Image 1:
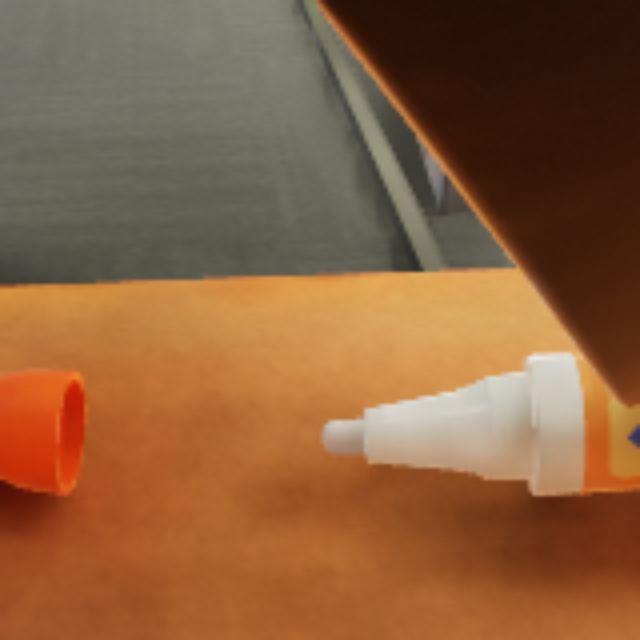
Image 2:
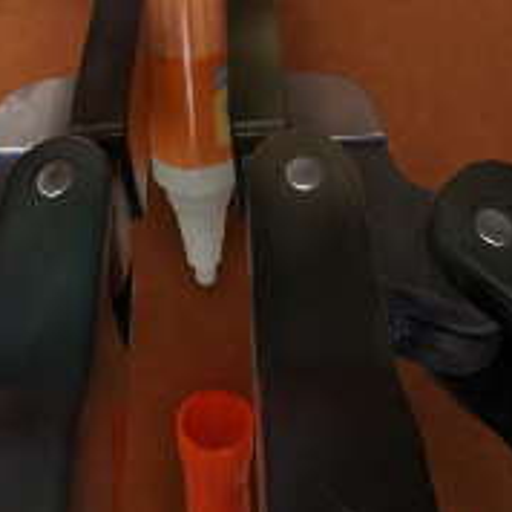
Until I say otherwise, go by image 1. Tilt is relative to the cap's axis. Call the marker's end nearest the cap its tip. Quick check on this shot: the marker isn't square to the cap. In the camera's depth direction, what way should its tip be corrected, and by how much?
Toward the camera, 4°
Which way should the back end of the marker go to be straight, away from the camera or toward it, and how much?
Away from the camera, 4 degrees.
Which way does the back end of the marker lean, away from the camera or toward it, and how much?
Toward the camera, 4 degrees.
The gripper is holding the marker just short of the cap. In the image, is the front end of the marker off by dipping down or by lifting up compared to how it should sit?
down
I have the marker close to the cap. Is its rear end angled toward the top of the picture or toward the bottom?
Top
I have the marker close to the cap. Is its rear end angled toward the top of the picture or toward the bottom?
Top
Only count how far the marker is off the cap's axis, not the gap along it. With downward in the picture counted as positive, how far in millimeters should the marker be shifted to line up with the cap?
+2 mm
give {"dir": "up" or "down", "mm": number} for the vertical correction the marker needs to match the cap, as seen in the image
{"dir": "down", "mm": 2}
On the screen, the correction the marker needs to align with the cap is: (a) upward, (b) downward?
(b) downward
